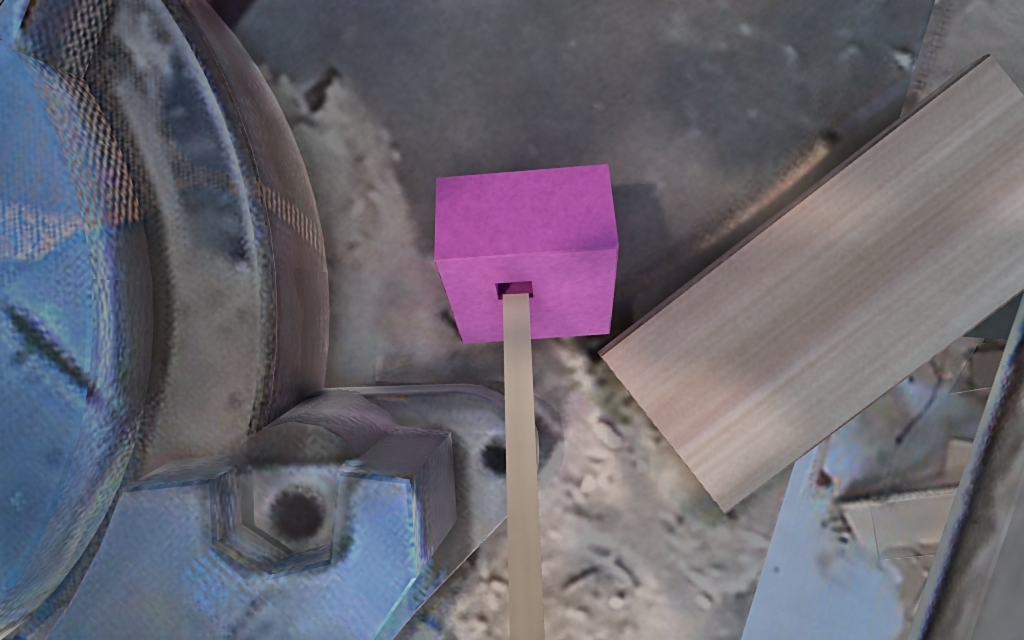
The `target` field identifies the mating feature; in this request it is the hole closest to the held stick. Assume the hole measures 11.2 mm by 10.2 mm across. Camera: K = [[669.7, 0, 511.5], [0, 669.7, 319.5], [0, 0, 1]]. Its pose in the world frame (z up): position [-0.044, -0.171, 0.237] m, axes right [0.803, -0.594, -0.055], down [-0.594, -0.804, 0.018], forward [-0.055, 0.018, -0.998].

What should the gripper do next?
Swing the held stick's tail end 5° farther from the camera, pivoting on its leading end. Move the held stick 0.0018 m closer to the camera. Then guide it straight in.

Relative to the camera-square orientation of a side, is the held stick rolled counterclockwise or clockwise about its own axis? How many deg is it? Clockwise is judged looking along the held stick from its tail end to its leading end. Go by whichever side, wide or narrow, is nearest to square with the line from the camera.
counterclockwise, 2°

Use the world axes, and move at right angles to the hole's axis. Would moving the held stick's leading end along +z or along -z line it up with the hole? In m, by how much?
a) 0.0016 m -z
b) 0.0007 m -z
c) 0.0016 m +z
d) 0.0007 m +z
c

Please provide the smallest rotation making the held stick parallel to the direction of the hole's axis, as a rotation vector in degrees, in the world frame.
[4, -3, 0]

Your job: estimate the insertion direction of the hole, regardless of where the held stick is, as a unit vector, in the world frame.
[0.47, 0.74, -0.48]

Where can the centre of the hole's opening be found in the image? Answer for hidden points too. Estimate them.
(514, 290)

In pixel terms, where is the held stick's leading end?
(516, 300)

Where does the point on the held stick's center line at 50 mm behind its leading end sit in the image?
(521, 452)

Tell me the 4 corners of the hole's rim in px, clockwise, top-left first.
(495, 283), (531, 280), (533, 297), (498, 299)

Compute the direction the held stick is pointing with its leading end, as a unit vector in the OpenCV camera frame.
[-0.02, -0.84, 0.54]

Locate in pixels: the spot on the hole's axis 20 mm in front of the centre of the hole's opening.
(517, 348)

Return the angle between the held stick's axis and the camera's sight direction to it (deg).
56°

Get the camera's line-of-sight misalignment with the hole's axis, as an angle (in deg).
60°

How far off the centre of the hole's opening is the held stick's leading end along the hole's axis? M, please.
0.0024 m

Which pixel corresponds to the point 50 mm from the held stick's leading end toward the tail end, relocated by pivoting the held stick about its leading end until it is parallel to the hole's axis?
(522, 457)

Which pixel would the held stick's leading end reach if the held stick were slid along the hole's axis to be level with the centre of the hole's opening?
(515, 293)

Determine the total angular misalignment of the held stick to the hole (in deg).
5°
